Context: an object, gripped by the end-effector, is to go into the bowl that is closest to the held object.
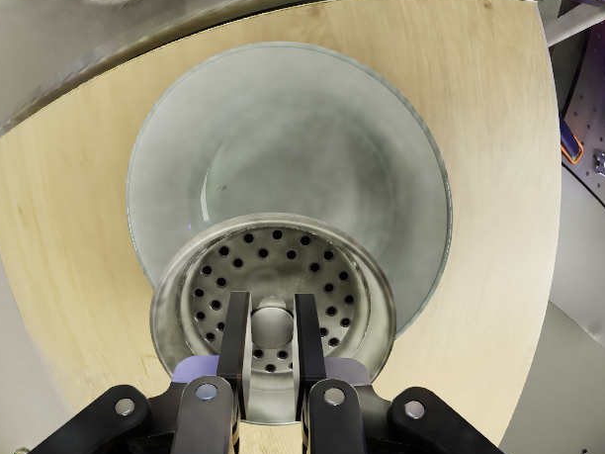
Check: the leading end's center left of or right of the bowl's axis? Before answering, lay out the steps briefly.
Leading end at (273, 307), bowl at (266, 225)
Gap along the axis ≈ 41.4 mm
Pushed straight in, it lands at (297, 268)
Its miss has a component of 32.6 px right
Scale that way ≈ 2.0 px/mm
Offset = 32.6 / 2.0 = 16.3 mm
Final answer: Right
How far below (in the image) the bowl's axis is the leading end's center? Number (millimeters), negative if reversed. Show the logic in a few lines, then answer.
Leading end at (273, 307), bowl at (266, 225)
Gap along the axis ≈ 41.4 mm
Pushed straight in, it lands at (297, 268)
Its miss has a component of 39.6 px down in the image
Scale that way ≈ 1.95 px/mm
Offset = 39.6 / 1.95 = 20.3 mm
Final answer: +20.3
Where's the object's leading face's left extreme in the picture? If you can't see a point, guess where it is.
(189, 304)
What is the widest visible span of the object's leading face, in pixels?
169
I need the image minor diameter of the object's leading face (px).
149
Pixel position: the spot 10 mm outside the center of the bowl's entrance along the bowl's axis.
(259, 230)
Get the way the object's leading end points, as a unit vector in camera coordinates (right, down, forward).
[0.07, -0.35, 0.93]
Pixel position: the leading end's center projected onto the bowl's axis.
(232, 252)
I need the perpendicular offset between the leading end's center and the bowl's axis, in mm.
26.1
